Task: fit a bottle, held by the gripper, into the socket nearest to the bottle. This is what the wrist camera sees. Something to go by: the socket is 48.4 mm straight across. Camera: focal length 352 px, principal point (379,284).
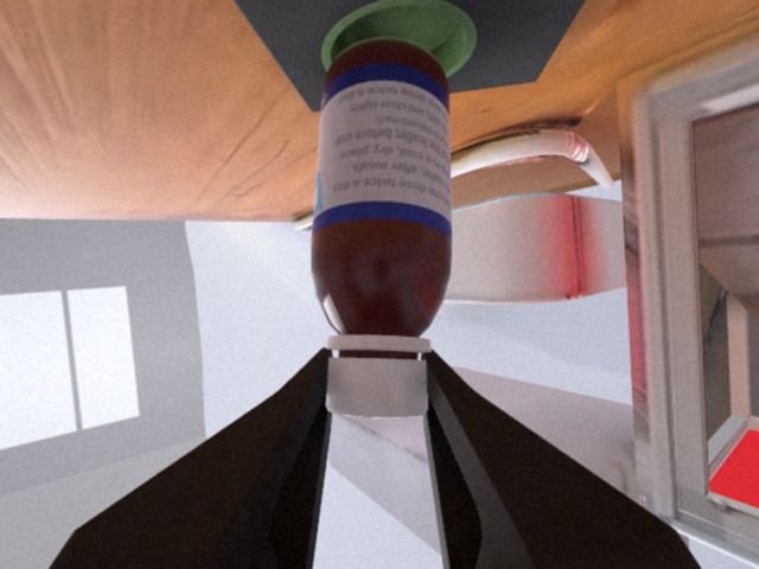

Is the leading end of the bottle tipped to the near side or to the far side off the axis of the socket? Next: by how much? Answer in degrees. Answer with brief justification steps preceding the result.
If it were straight, the bottle would be seen about 63° from end-on
It's seen about 48° from end-on
Its tail end leans 63 - 48 = 15° to the near side, so its leading end points to the far side
Answer: 15° to the far side
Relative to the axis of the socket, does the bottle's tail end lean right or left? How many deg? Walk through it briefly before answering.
Leading end at (386,86)
50 mm back along its center line: (382,214)
If it were straight, that would be at (396,224)
The difference has a component of 11.9 px left
At about 2.85 px/mm, that's 11.9 / 2.85 = 4.2 mm
Its tail end leans asin(4.2 / 50) = 5° that way, so its leading end points right
Answer: 5° left
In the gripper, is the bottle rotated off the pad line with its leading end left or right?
right
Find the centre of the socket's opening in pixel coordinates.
(397,55)
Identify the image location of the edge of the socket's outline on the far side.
(399,89)
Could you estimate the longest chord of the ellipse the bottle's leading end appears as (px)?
119
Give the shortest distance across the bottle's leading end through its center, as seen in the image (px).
92
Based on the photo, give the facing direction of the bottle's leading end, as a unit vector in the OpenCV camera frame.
[0.03, -0.98, 0.22]
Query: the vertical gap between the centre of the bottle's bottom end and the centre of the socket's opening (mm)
10.5
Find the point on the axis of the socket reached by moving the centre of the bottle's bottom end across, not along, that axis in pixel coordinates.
(400,85)
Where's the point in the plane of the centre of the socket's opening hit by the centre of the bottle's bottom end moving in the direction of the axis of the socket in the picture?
(383,57)
